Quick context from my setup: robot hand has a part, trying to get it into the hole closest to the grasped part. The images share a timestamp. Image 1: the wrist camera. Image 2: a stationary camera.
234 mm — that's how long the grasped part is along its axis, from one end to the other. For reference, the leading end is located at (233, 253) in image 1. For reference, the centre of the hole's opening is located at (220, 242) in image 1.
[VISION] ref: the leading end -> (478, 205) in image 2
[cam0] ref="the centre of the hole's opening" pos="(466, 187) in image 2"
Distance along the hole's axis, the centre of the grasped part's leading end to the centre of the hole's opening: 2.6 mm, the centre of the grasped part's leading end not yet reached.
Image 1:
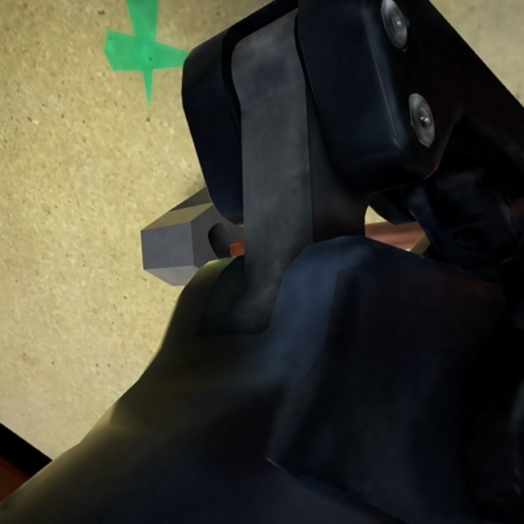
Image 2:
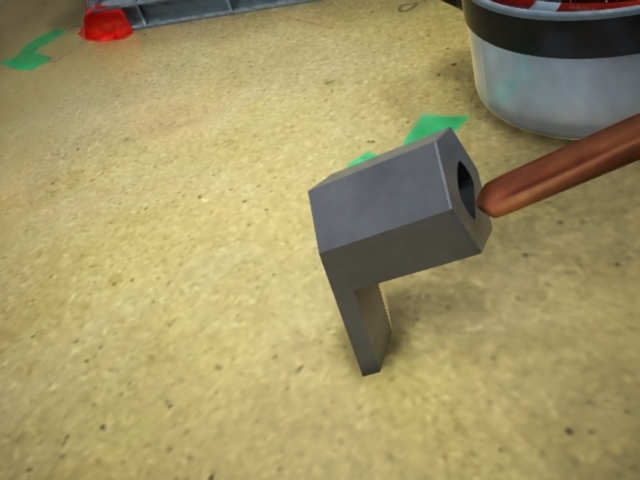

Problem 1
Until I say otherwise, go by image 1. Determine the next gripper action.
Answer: Tilt the part's back end 6° away from the camera, pivoting on its leading end. Shift the part 5.5 mm up in the image and 4.3 mm toward the camera. Then push it straight in.
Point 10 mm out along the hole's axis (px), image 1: (235, 241)
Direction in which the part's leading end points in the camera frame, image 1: [-0.62, 0.05, 0.78]
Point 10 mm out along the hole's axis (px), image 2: (501, 175)
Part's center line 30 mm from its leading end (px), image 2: (588, 157)
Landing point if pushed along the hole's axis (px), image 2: (468, 208)
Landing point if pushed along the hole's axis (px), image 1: (229, 253)
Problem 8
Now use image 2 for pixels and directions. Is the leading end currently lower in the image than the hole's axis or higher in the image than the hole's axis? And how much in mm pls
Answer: Lower, 5.6 mm
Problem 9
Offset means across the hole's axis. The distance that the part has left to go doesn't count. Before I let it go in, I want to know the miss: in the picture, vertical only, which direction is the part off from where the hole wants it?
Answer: Down
